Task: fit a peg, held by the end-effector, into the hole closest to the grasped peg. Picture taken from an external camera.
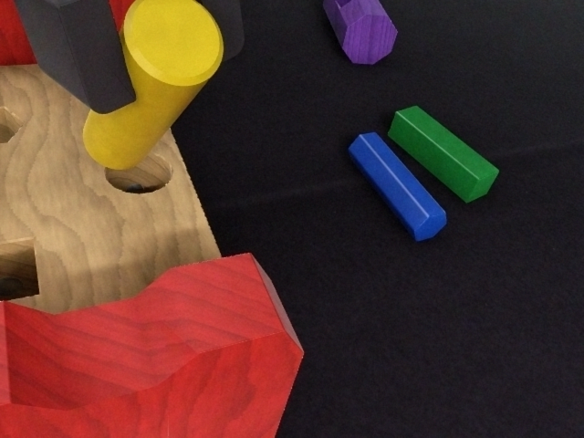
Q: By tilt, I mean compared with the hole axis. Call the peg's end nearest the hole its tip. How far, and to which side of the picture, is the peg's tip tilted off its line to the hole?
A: 11° to the left
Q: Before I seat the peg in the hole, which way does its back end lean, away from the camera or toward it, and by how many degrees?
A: Toward the camera, by 35 degrees.
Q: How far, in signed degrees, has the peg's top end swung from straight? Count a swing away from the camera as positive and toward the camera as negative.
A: -35°
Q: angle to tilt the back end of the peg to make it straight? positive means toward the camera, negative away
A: -35°
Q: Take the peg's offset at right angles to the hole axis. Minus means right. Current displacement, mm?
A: 4.8 mm
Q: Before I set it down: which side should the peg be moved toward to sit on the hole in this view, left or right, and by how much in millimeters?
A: Right, 4.8 millimeters
